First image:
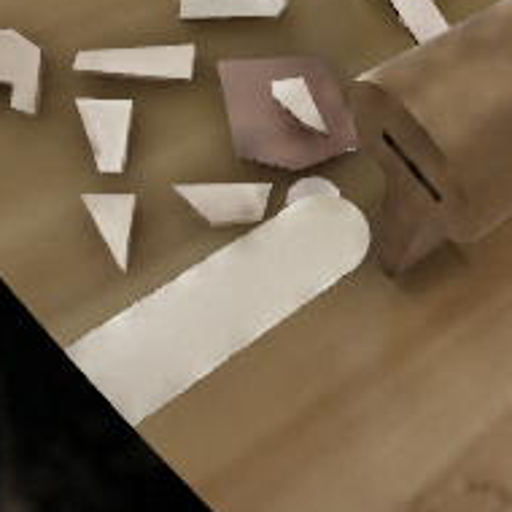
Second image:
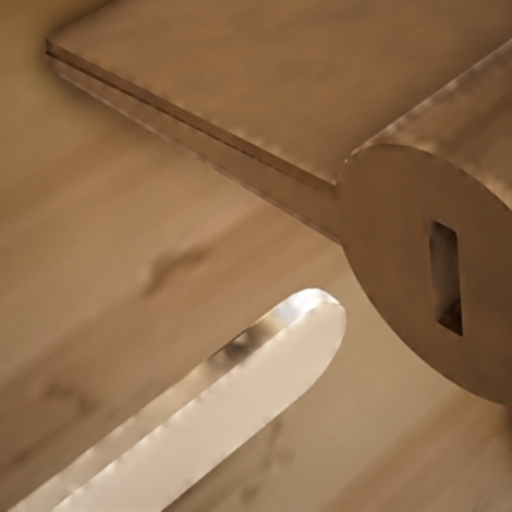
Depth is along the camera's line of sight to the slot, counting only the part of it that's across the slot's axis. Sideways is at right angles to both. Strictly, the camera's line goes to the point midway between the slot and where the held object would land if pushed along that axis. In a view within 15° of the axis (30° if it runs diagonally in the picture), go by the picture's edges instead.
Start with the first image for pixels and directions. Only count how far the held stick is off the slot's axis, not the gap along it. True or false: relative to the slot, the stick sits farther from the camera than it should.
True
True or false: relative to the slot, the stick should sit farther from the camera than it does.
False
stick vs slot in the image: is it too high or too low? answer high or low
low
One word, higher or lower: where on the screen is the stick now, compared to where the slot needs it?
lower
